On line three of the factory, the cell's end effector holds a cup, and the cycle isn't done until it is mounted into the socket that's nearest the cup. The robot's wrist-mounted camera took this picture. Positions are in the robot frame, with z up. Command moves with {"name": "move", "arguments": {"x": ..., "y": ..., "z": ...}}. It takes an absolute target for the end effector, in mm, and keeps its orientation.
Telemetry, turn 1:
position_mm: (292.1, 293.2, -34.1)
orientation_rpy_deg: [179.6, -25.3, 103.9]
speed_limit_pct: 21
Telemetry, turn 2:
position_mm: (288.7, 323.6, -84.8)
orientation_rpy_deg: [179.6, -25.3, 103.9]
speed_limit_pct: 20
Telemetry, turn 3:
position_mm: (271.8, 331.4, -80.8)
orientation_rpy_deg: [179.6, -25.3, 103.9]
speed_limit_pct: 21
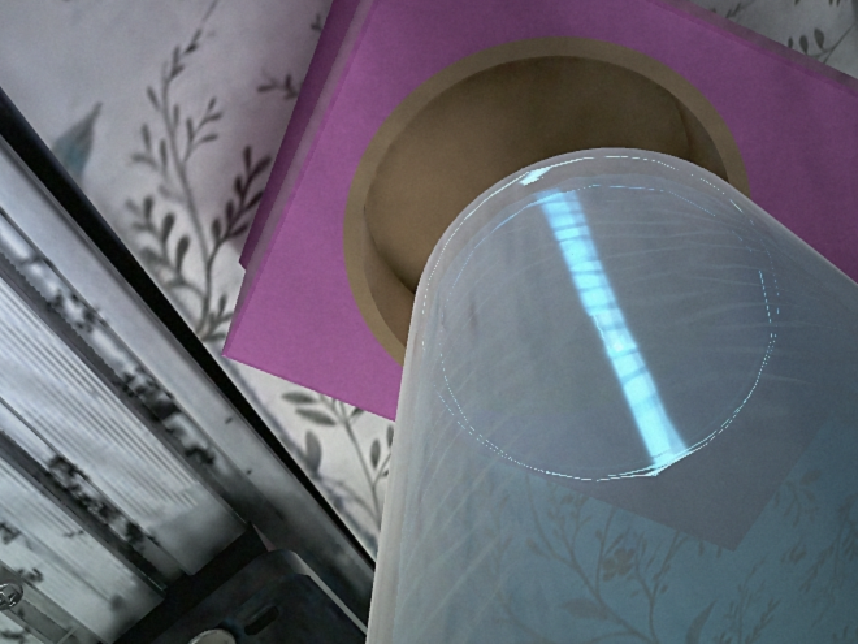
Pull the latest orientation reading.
[179.6, -25.3, 103.9]

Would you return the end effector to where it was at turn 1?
{"name": "move", "arguments": {"x": 292.1, "y": 293.2, "z": -34.1}}

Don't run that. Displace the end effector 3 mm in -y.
{"name": "move", "arguments": {"x": 271.8, "y": 328.4, "z": -80.8}}
